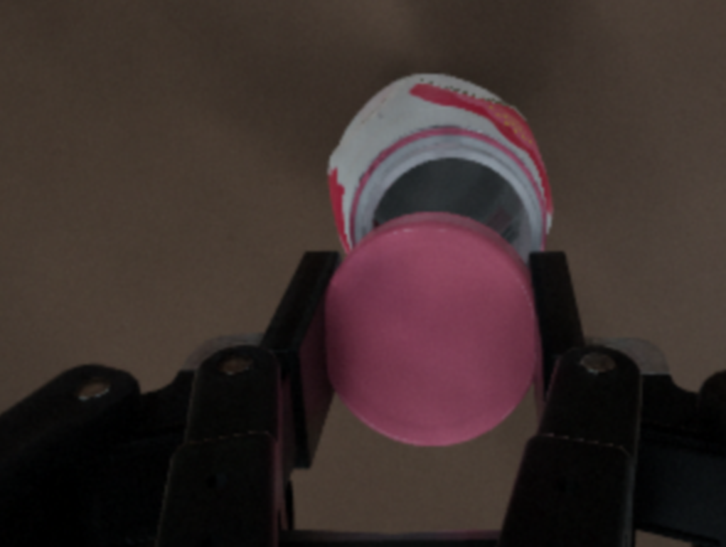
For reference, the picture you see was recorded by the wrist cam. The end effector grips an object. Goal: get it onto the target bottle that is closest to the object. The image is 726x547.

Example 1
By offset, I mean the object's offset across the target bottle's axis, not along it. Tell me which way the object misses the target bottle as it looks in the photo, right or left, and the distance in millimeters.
Left, 3.4 millimeters

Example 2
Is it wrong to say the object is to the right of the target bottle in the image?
Yes

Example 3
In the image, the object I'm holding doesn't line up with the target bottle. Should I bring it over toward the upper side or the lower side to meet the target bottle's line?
upper

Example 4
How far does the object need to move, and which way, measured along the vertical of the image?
14.7 mm toward the top

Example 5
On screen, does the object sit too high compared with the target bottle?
No

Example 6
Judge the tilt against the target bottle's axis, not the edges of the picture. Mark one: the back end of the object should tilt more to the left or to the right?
right
